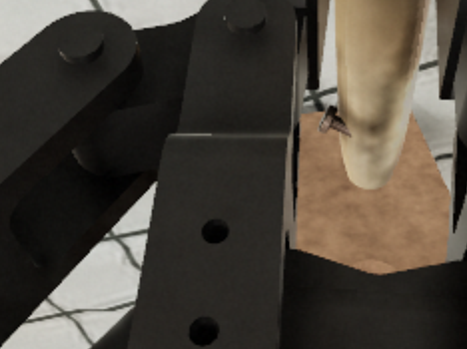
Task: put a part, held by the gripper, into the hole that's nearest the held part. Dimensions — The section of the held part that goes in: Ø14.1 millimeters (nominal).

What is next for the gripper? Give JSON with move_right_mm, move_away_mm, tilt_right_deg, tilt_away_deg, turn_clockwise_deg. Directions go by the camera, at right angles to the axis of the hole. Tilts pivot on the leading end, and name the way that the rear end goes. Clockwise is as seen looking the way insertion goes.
{"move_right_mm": 3.3, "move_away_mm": -8.5, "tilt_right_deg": 1, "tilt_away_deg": 2, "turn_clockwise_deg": 0}
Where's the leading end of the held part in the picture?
(369, 172)
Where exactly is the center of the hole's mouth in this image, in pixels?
(371, 288)
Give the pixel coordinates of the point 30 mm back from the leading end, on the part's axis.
(377, 70)
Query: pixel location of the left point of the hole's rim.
(336, 284)
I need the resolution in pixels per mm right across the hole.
4.2
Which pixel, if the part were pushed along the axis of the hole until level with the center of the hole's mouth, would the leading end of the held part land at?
(361, 258)
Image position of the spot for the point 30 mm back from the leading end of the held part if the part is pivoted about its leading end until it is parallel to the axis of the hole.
(379, 66)
